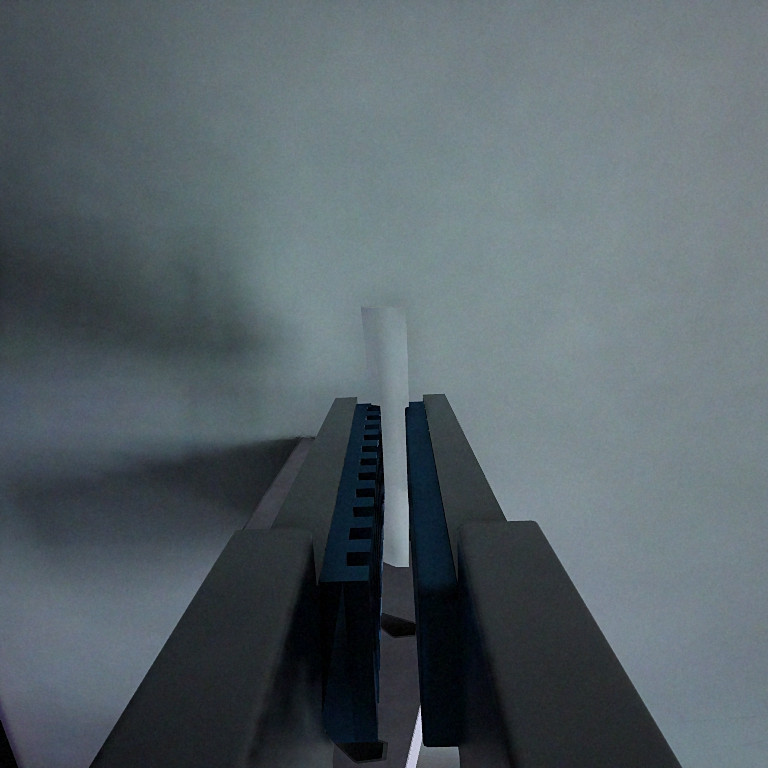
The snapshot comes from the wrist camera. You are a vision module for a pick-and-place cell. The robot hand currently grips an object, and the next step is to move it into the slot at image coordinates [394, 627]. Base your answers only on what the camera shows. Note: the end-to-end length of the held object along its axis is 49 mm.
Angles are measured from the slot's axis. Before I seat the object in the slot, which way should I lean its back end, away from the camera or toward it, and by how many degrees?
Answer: Toward the camera, by 10 degrees.

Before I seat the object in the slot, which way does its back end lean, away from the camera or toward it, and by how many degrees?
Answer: Away from the camera, by 10 degrees.

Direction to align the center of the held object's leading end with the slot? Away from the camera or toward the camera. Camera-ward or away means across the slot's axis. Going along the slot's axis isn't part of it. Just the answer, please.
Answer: Toward

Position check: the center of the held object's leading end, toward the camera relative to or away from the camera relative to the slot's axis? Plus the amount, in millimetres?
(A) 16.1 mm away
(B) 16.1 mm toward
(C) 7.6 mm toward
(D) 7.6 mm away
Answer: D

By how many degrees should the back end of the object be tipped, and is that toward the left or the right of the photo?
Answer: 5°, toward the right.

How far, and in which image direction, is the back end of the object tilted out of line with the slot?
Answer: 5° to the left

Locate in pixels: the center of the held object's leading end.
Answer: (395, 564)

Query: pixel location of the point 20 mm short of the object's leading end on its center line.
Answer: (390, 472)

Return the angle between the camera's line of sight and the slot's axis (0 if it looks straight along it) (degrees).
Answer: 30

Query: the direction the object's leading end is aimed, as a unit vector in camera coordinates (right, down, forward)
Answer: [0.05, 0.90, 0.43]

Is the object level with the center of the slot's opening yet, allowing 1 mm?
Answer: No

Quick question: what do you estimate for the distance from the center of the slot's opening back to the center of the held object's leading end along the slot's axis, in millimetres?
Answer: 7.7

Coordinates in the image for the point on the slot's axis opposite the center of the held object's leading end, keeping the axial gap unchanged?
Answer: (396, 602)

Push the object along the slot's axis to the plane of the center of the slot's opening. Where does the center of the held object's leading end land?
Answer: (394, 589)

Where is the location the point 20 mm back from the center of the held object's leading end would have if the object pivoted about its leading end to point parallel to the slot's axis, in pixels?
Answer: (399, 486)
